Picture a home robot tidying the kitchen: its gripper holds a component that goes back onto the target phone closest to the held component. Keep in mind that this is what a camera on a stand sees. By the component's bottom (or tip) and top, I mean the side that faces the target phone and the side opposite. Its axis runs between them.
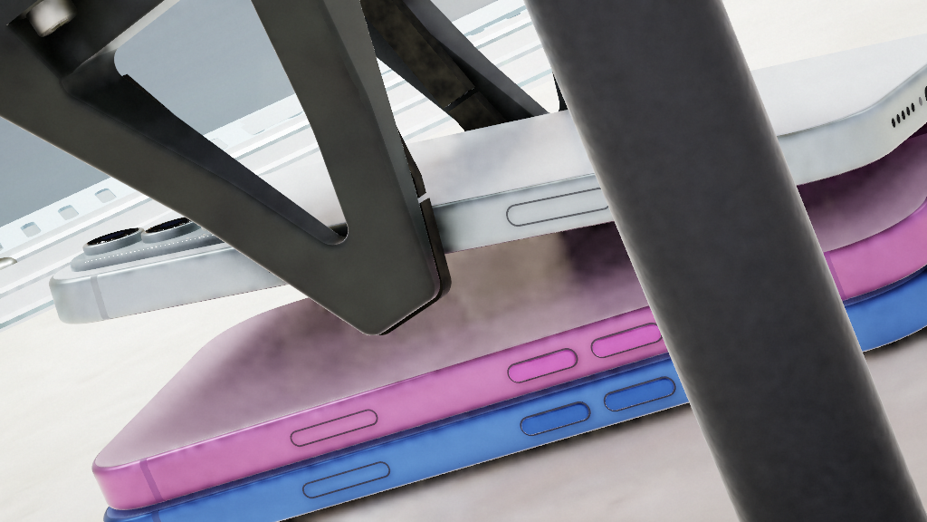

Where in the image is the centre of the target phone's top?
(530, 279)
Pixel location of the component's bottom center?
(514, 201)
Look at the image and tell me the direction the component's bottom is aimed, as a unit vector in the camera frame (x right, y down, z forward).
[0.27, 0.95, 0.17]
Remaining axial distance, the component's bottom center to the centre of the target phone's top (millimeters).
12 mm
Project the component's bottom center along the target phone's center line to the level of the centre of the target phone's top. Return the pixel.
(541, 266)
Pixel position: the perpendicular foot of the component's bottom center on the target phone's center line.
(502, 214)
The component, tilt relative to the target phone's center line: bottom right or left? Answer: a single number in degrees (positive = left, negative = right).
7
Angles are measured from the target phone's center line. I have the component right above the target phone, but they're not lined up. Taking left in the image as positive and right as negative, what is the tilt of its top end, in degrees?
-7°
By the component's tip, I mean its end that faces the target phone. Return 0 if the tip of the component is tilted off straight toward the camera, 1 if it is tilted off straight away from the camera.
0
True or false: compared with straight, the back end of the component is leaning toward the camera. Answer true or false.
false
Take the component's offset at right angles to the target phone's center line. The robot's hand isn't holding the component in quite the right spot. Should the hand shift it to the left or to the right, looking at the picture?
It should shift it to the left.
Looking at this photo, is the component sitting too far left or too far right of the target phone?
It's sitting too far right.
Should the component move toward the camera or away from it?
toward
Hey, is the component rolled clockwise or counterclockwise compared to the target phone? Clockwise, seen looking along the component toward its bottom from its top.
clockwise
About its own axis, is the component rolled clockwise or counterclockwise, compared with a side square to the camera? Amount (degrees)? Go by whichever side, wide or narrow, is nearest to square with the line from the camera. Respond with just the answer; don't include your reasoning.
clockwise, 26°
